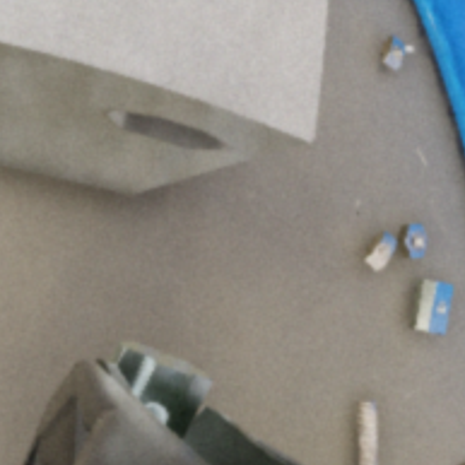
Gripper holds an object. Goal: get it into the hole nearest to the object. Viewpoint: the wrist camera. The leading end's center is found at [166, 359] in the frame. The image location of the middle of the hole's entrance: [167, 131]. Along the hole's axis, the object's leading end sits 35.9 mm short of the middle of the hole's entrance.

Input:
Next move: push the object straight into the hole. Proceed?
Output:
Not yet. Swing the object's tail end 15° right and 5° to the near side, pivoting on its leading end. Shift the object 7 mm left and 11 mm to the near side. Then guide it straight in.
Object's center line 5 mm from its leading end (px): [154, 384]
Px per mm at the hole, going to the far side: 1.9
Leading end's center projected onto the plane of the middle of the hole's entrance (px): [204, 158]
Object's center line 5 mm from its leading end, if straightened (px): [161, 387]
